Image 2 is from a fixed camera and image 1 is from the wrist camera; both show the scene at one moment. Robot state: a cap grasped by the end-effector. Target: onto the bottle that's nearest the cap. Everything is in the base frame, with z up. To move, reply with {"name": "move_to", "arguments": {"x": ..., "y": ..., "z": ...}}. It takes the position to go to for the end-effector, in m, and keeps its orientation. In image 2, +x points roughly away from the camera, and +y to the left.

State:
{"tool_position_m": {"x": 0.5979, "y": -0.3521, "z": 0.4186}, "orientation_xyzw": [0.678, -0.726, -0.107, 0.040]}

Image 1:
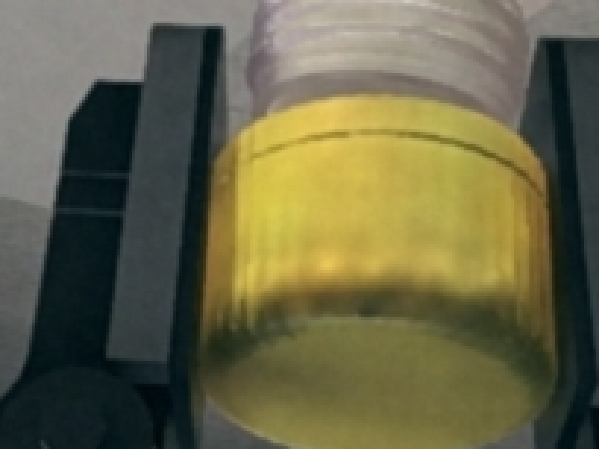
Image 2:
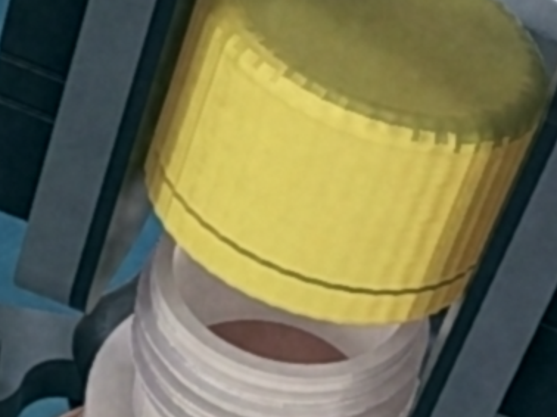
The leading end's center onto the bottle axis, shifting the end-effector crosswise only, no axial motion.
{"name": "move_to", "arguments": {"x": 0.5961, "y": -0.3517, "z": 0.4186}}

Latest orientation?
[0.678, -0.726, -0.107, 0.040]
